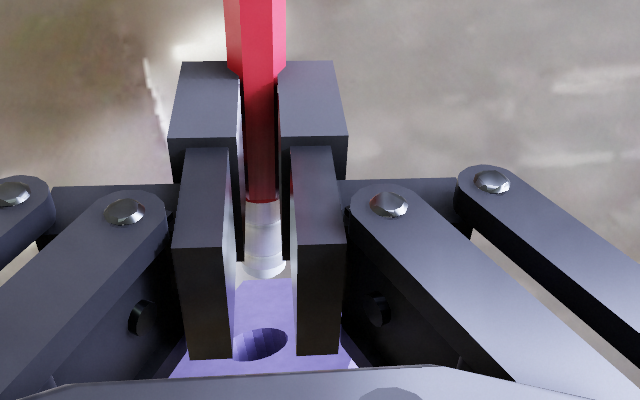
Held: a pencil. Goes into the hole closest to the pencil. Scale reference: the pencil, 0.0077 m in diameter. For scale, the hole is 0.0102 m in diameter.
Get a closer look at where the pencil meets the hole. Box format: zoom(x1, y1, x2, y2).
zoom(130, 50, 480, 400)
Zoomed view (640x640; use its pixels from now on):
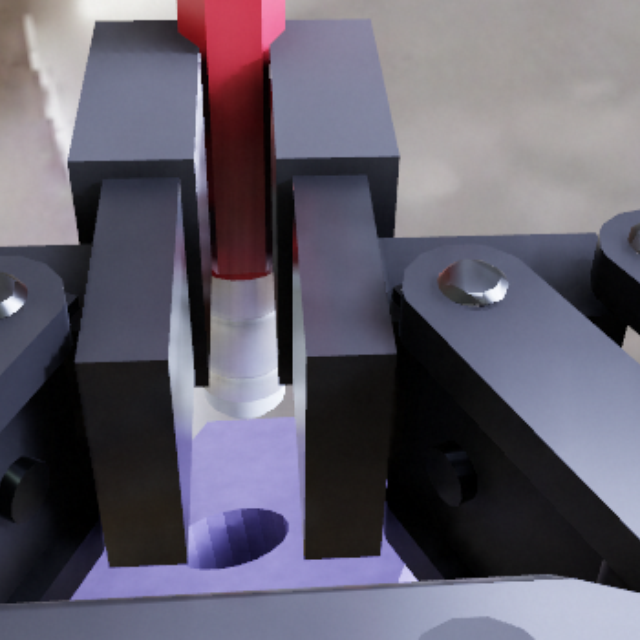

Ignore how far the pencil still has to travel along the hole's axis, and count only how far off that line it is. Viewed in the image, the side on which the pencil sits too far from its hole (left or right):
Right

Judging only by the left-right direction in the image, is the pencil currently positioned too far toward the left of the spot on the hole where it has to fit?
No

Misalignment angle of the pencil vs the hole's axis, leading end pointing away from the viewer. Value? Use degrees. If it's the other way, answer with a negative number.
24.1

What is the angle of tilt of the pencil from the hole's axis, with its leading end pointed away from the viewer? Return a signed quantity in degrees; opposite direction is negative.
24.1

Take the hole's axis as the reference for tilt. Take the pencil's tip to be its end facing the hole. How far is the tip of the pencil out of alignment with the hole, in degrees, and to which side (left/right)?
6.2 degrees, left

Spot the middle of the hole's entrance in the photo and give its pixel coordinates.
x=230, y=537

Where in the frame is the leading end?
x=245, y=397

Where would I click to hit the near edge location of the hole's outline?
x=235, y=566

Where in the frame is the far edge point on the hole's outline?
x=225, y=511

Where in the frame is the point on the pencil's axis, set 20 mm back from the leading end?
x=238, y=199

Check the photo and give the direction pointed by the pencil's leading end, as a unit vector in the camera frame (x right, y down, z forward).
[-0.03, 0.79, 0.61]

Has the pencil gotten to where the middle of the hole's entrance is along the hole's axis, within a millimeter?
no

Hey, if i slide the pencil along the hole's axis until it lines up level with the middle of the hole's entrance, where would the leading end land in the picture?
x=271, y=528
